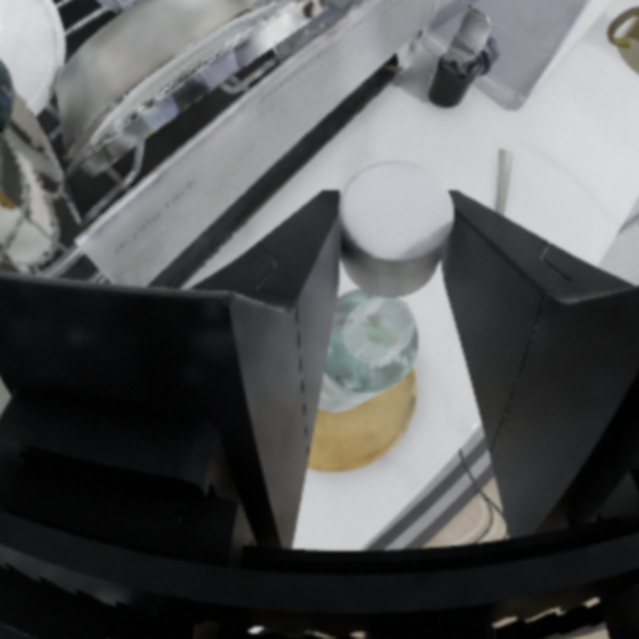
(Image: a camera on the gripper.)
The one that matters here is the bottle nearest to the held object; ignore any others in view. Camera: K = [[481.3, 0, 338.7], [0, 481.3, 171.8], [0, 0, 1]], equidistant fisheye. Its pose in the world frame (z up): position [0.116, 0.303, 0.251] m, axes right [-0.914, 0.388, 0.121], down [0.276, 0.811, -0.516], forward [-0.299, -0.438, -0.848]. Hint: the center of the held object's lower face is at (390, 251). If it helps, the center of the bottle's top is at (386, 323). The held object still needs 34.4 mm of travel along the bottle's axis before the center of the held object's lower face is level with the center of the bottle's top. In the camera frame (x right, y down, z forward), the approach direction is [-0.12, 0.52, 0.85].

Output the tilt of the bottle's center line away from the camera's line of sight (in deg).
18°
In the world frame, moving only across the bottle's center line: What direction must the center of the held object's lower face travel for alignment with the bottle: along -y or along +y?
+y
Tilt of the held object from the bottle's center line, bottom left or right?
Right
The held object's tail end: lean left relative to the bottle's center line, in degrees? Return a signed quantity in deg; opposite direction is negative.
9
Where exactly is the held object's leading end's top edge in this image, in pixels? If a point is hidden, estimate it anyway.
(387, 207)
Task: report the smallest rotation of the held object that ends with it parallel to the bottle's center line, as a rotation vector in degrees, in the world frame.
[-5, -7, 0]
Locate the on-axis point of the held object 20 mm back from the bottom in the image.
(396, 209)
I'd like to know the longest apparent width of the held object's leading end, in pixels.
100 px
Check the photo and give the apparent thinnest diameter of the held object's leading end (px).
90 px
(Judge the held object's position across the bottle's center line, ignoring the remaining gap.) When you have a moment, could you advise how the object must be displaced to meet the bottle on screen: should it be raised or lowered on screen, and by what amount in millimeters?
Lowered, 8.7 mm
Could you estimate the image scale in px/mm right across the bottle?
3.4
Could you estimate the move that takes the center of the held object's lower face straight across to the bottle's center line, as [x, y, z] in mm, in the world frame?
[-2.4, 10.5, 0.0]
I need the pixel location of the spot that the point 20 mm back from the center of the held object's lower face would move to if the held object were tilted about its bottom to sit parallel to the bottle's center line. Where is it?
(412, 212)
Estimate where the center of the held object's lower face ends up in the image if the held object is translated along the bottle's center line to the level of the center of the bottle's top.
(364, 294)
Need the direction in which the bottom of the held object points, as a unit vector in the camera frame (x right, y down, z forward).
[0.03, 0.54, 0.84]
